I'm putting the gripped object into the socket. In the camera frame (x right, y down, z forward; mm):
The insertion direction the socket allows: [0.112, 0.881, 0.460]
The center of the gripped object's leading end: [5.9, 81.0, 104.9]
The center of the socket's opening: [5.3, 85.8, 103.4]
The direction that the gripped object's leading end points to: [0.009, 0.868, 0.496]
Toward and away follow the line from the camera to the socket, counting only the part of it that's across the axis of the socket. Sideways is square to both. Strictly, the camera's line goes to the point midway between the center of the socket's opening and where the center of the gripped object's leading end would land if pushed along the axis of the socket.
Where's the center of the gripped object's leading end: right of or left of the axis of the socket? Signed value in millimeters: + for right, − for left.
2

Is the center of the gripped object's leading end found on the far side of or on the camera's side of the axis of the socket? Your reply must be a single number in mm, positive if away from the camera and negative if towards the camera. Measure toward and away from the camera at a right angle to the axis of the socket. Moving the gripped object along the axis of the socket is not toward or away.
3

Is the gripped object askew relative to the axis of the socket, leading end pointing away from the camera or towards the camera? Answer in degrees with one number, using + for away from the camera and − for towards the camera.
3

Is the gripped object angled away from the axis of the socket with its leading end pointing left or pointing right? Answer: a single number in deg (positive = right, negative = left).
-6
